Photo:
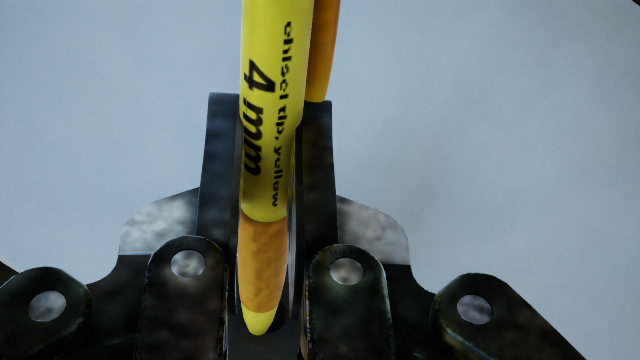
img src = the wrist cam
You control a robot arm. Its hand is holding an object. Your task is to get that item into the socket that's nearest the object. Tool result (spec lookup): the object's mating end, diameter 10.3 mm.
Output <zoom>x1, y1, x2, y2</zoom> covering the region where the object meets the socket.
<zoom>160, 200, 320, 360</zoom>
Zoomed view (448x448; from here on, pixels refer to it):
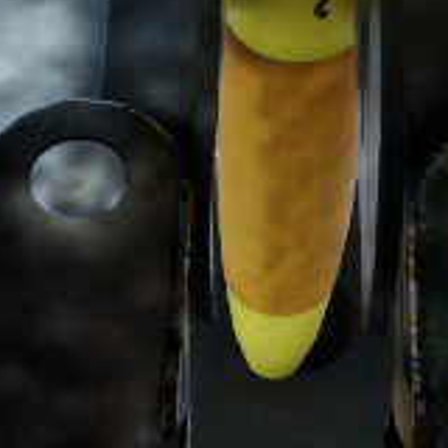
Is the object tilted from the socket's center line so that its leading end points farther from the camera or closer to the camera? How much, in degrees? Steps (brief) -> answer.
Leading end at (274, 356)
30 mm back along its center line: (285, 165)
If it were straight, that would be at (284, 168)
The difference has a component of 2.7 px farther from the camera
At about 10.0 px/mm, that's 2.7 / 10.0 = 0.3 mm
Its tail end leans asin(0.3 / 30) = 1° that way, so its leading end points closer to the camera
So: Closer, 1°
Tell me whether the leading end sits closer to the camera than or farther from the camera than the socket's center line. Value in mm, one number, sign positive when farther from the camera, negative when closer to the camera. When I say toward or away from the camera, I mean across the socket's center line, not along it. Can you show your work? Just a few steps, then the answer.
Leading end at (274, 356), socket at (298, 319)
Gap along the axis ≈ 0.7 mm
Pushed straight in, it lands at (274, 360)
Its miss has a component of 42.2 px closer to the camera
Scale that way ≈ 9.35 px/mm
Offset = 42.2 / 9.35 = 4.5 mm
So: -4.5
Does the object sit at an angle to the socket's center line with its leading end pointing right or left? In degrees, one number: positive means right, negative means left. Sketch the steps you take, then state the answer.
Leading end at (274, 356)
30 mm back along its center line: (285, 165)
If it were straight, that would be at (284, 168)
The difference has a component of 1.2 px right
At about 12.23 px/mm, that's 1.2 / 12.23 = 0.1 mm
Its tail end leans asin(0.1 / 30) = 0° that way
So: 0
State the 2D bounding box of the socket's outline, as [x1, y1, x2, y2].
[238, 269, 357, 372]
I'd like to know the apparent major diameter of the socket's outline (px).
119 px
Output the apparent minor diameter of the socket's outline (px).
102 px
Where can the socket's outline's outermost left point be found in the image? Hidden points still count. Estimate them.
(238, 317)
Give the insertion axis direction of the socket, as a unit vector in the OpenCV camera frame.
[-0.09, 0.66, 0.75]
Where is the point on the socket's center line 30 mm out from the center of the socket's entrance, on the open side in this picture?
(311, 130)
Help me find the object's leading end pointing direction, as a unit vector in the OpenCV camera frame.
[-0.09, 0.67, 0.74]
